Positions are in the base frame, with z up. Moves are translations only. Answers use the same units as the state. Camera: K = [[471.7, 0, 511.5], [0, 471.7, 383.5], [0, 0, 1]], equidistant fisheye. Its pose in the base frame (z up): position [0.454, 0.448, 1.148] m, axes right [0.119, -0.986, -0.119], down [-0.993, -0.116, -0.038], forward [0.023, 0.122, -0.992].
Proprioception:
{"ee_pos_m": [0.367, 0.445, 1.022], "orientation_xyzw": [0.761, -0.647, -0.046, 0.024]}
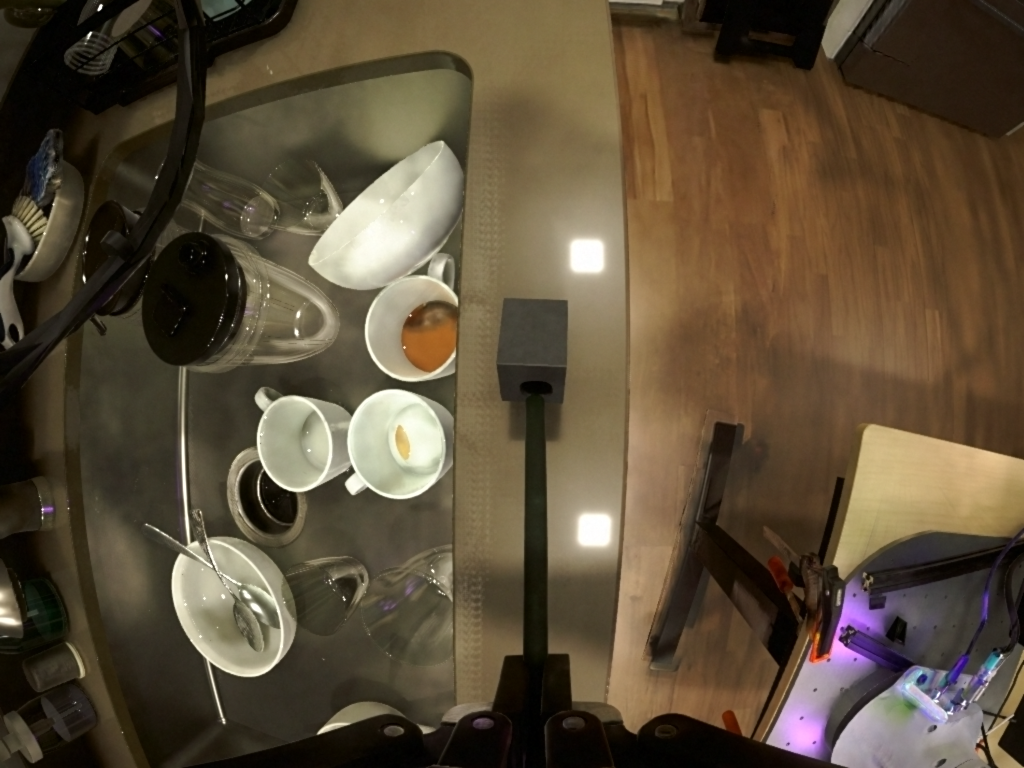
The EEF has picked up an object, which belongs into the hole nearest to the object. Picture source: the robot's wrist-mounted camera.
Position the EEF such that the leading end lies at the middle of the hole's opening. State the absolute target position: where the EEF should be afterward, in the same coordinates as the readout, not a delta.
[0.371, 0.445, 1.023]
